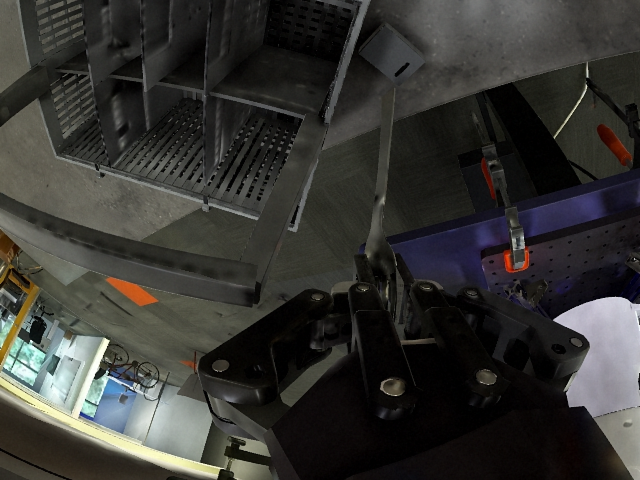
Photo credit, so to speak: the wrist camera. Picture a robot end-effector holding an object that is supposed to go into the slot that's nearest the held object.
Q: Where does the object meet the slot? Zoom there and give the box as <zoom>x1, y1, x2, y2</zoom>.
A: <zoom>330, 20, 450, 140</zoom>
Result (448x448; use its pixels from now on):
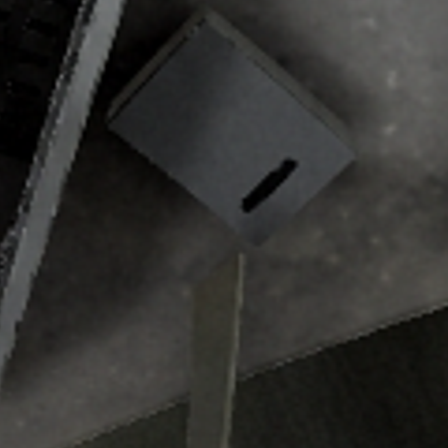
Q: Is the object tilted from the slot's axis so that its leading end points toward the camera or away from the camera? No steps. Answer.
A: toward
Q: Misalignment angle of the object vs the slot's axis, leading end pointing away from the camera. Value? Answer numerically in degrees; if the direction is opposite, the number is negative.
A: -18
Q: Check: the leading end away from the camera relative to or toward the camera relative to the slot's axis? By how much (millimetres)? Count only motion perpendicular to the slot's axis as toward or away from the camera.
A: away, 15 mm
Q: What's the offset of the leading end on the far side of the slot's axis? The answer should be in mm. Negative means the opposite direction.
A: 15
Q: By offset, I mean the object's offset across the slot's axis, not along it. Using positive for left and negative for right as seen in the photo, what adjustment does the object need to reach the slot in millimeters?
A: -10 mm
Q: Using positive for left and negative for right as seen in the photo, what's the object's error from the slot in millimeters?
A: +10 mm
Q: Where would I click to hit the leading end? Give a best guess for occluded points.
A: (218, 272)
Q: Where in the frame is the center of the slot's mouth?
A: (268, 185)
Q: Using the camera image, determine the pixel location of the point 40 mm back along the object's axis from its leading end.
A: (216, 421)
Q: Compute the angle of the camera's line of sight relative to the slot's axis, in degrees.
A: 19°
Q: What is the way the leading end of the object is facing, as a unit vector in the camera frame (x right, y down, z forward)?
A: [0.14, -0.92, 0.37]
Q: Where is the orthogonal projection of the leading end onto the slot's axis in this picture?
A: (270, 203)
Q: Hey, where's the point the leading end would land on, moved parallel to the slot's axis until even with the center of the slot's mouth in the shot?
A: (218, 251)
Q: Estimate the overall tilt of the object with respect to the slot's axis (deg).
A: 18°
